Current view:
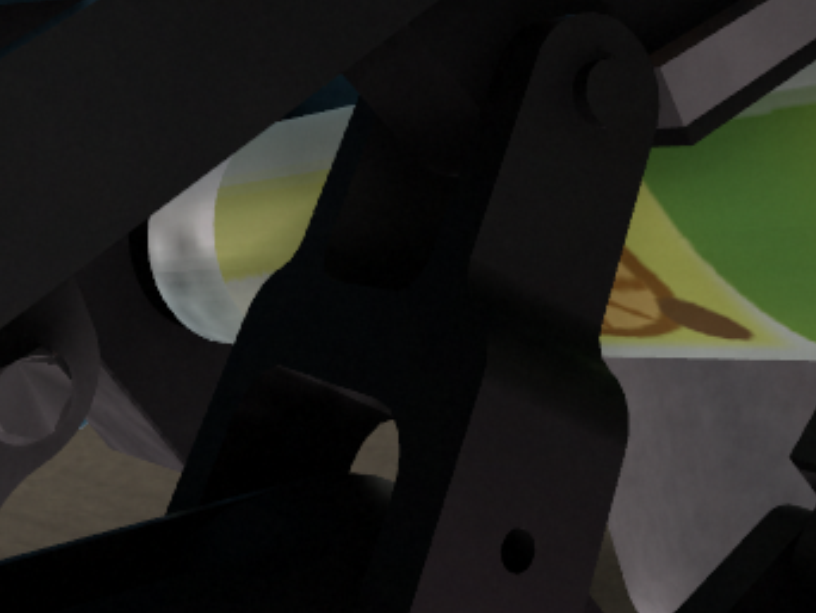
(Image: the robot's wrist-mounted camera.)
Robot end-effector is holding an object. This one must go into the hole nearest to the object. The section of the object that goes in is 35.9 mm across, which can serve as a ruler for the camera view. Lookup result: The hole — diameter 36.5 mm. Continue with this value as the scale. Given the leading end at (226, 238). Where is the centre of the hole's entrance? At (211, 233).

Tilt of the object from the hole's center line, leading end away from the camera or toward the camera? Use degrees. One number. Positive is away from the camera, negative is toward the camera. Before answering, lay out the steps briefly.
If it were straight, the object would be seen about 33° from end-on
It's seen about 36° from end-on
Its back end leans 36 - 33 = 3° away from the camera, so its leading end points toward the camera
So: -3

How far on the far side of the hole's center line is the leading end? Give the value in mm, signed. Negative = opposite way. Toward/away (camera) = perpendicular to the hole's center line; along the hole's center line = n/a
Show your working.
Leading end at (226, 238), hole at (211, 233)
Gap along the axis ≈ 17.8 mm
Pushed straight in, it lands at (176, 238)
Its miss has a component of 34.5 px toward the camera
Scale that way ≈ 4.41 px/mm
Offset = 34.5 / 4.41 = 7.8 mm
So: -7.8

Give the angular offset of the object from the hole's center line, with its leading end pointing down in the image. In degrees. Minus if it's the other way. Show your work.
Leading end at (226, 238)
50 mm back along its center line: (427, 217)
If it were straight, that would be at (413, 237)
The difference has a component of 20.6 px up in the image
At about 7.09 px/mm, that's 20.6 / 7.09 = 2.9 mm
Its back end leans asin(2.9 / 50) = 3° that way, so its leading end points down in the image
So: 3

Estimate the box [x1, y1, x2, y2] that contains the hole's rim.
[129, 140, 285, 331]

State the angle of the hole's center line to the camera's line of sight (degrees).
32 degrees
